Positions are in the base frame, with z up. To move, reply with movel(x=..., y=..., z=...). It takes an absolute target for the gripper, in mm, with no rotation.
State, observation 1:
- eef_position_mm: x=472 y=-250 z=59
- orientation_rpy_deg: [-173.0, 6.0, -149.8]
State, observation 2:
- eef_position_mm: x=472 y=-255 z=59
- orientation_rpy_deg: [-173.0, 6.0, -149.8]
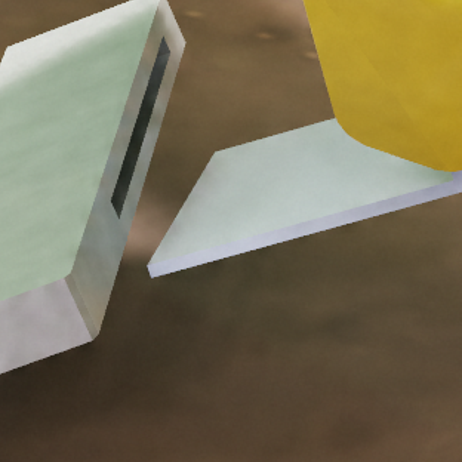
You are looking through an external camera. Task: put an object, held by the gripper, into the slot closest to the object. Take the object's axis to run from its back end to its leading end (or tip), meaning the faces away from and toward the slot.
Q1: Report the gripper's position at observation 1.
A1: x=472 y=-250 z=59
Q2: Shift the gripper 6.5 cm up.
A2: movel(x=472, y=-255, z=124)
